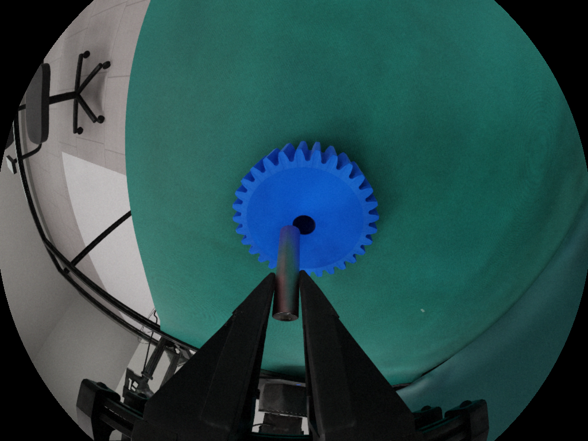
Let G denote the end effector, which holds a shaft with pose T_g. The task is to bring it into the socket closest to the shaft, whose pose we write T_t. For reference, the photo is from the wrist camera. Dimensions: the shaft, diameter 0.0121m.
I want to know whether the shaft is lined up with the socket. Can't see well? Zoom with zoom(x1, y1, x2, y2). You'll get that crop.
zoom(230, 190, 350, 310)
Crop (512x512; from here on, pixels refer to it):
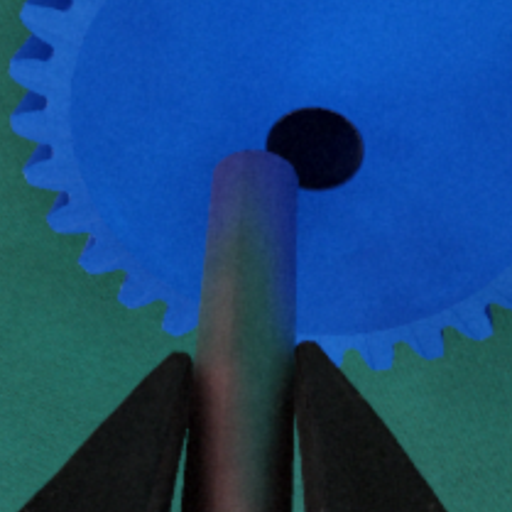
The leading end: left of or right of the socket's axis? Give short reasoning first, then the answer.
Leading end at (255, 177), socket at (314, 150)
Gap along the axis ≈ 9.7 mm
Pushed straight in, it lands at (263, 142)
Its miss has a component of 51.7 px left
Scale that way ≈ 6.63 px/mm
Offset = 51.7 / 6.63 = 7.8 mm
=> left
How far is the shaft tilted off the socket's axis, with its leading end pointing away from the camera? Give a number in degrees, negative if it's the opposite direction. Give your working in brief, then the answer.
If it were straight, the shaft would be seen about 35° from end-on
It's seen about 47° from end-on
Its back end leans 47 - 35 = 12° away from the camera, so its leading end points toward the camera
=> -12
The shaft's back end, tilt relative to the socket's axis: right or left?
right
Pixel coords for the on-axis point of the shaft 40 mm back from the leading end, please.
(240, 435)
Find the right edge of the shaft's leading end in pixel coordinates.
(297, 182)
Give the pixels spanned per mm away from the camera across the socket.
5.6
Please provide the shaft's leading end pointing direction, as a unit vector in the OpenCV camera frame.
[0.03, -0.70, 0.72]
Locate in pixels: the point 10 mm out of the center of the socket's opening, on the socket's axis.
(309, 188)
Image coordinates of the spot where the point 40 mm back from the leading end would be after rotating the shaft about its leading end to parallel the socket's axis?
(206, 386)
